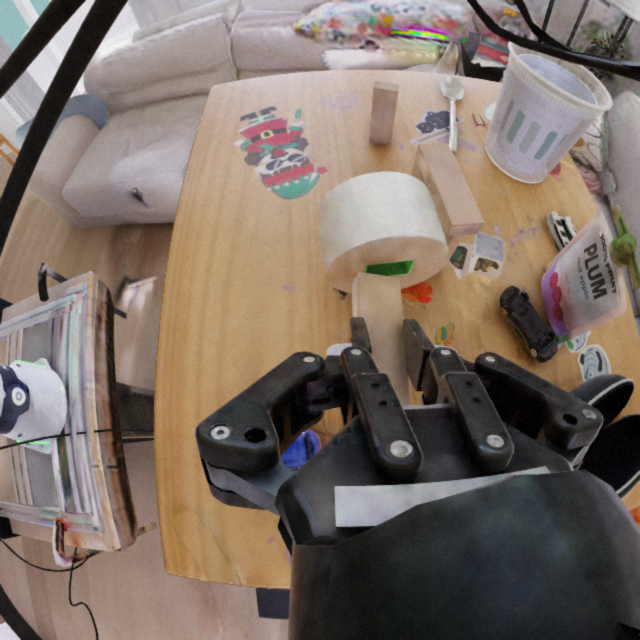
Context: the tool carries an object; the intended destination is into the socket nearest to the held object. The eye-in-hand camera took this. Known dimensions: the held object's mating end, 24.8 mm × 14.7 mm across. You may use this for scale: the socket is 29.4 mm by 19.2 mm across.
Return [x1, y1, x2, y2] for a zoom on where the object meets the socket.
[260, 190, 430, 360]
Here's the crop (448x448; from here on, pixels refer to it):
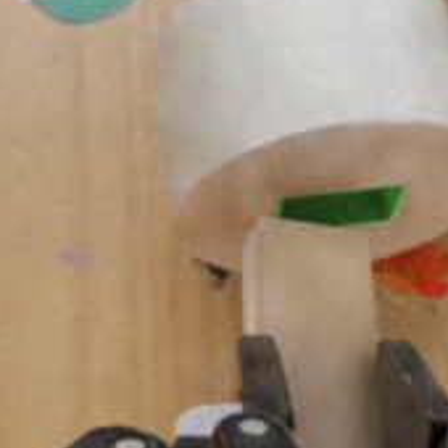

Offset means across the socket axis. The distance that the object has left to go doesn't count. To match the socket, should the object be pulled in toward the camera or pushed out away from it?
Pushed out

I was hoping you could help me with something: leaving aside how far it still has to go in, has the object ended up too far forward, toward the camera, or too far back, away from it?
forward

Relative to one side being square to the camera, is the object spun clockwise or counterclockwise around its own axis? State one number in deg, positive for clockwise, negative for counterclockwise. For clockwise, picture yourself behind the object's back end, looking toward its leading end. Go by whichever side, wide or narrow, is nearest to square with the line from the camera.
21

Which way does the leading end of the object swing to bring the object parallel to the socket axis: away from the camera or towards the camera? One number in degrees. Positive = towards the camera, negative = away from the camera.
10

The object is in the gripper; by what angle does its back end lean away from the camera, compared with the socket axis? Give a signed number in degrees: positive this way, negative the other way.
-10

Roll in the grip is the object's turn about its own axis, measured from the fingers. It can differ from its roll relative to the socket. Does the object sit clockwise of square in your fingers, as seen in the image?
Yes

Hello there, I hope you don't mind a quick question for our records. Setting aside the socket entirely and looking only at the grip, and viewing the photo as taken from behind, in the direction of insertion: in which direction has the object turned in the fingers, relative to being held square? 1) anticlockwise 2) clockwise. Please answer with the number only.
2

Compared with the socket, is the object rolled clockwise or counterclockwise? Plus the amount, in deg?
clockwise, 14 degrees

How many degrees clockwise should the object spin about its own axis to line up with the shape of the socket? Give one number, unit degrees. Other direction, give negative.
-14

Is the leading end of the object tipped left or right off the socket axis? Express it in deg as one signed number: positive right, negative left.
6

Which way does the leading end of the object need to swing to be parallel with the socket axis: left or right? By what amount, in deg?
left, 6 degrees

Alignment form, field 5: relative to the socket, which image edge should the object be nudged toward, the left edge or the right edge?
Right edge

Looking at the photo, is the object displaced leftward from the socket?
Yes

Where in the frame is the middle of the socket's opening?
[339, 210]

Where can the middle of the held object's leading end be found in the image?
[303, 240]

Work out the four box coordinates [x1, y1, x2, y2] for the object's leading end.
[241, 214, 367, 263]

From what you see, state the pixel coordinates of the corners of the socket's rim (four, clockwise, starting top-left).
[282, 199], [404, 185], [389, 220], [277, 233]

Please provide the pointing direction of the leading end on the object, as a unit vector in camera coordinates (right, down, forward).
[0.02, -0.90, 0.43]

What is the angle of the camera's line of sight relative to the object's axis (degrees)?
58 degrees

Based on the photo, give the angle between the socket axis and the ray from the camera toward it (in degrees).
66 degrees

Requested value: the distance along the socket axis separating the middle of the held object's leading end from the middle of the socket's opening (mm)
12 mm

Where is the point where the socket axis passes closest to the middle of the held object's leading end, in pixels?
[349, 256]

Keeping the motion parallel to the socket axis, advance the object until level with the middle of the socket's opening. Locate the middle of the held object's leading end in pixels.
[293, 190]

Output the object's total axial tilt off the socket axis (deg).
12 degrees
